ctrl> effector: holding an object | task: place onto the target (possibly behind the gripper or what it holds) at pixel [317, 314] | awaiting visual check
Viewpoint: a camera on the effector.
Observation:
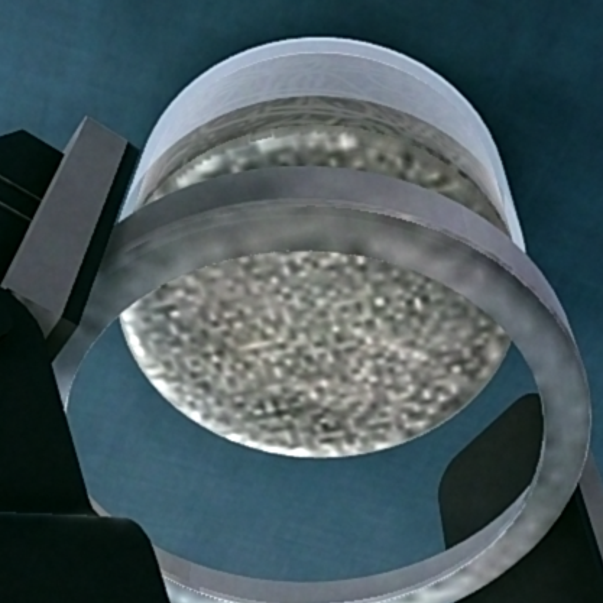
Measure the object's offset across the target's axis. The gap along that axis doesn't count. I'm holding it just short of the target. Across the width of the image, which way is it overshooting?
To the left.
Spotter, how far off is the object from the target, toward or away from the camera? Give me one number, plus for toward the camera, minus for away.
+3.9 mm
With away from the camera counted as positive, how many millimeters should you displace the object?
3.9 mm
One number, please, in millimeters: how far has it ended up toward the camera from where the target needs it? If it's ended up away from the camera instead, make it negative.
+3.9 mm
